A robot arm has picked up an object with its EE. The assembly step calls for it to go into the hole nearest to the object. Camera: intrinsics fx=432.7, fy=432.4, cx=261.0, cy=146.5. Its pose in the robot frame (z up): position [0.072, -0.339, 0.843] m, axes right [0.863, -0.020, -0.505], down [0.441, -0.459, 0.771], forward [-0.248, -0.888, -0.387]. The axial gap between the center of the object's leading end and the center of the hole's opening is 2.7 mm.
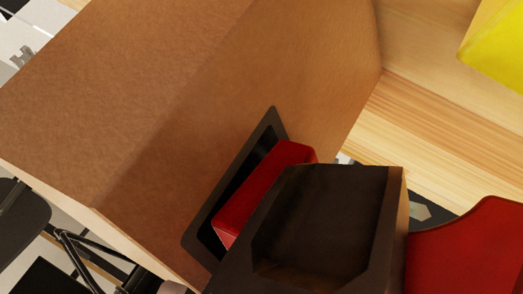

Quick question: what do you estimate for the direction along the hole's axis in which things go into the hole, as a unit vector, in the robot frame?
[-0.94, -0.33, 0.00]
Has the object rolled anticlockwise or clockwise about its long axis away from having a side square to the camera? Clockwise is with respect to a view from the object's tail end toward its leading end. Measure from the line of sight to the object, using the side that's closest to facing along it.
Clockwise
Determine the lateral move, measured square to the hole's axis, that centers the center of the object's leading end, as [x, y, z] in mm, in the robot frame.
[0.1, -0.3, -0.5]
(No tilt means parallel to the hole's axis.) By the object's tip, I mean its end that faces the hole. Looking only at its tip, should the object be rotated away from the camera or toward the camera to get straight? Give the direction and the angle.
Toward the camera, 6°
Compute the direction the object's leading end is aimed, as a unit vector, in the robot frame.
[-0.91, -0.42, -0.03]
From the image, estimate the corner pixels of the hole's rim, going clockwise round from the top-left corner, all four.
(270, 121), (301, 189), (245, 286), (194, 235)
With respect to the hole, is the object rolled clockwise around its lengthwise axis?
Yes
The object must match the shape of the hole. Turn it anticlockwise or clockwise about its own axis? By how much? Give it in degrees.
9° anticlockwise
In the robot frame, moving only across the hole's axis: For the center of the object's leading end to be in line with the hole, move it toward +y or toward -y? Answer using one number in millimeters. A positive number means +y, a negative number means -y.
-0.3
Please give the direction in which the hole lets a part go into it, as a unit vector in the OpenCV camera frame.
[-0.81, -0.26, 0.53]
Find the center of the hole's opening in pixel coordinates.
(256, 208)
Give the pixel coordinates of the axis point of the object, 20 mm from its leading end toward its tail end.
(327, 240)
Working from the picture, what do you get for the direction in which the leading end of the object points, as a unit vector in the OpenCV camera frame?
[-0.76, -0.23, 0.61]
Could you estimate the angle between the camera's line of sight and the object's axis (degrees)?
55
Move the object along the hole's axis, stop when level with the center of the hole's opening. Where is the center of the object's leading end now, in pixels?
(255, 209)
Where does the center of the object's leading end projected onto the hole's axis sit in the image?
(264, 212)
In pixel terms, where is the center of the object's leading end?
(263, 213)
